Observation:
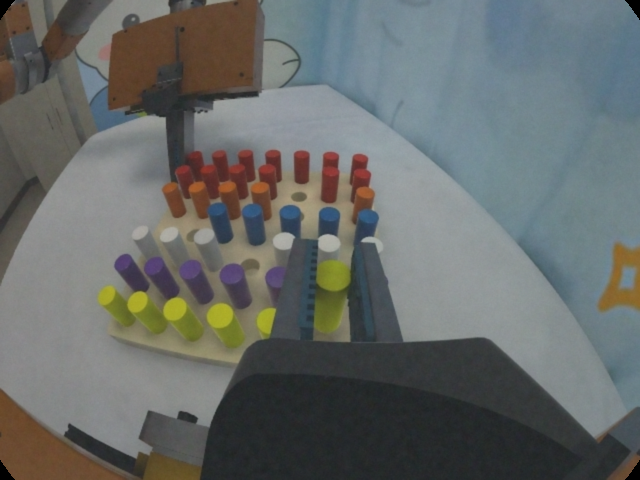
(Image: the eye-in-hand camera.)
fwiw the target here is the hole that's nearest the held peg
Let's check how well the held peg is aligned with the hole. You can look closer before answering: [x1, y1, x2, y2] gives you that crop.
[240, 250, 380, 390]
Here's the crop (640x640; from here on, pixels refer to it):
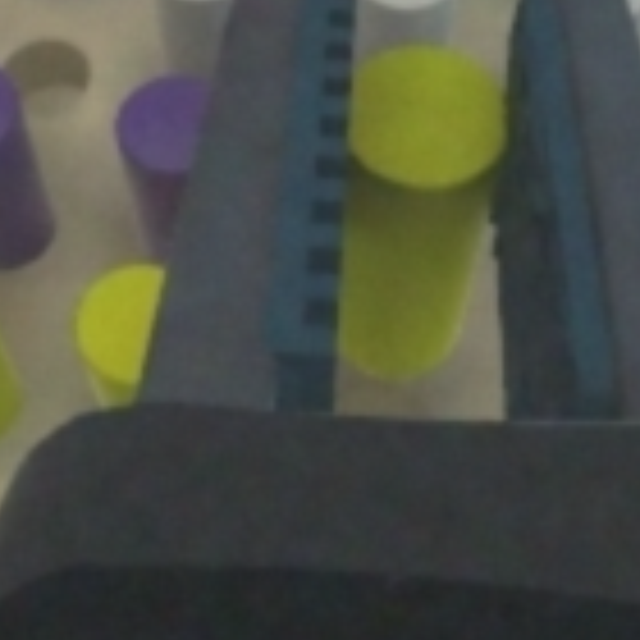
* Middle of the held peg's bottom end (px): [394, 320]
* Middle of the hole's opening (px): [378, 432]
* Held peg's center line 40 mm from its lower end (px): [424, 113]
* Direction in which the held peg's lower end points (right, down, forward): [-0.04, 0.67, 0.74]
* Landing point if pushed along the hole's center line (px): [382, 403]
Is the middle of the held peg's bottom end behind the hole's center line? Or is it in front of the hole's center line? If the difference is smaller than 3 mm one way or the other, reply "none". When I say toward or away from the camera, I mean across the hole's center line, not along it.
Behind
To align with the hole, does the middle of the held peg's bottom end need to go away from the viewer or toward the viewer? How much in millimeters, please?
Toward, 4.1 mm
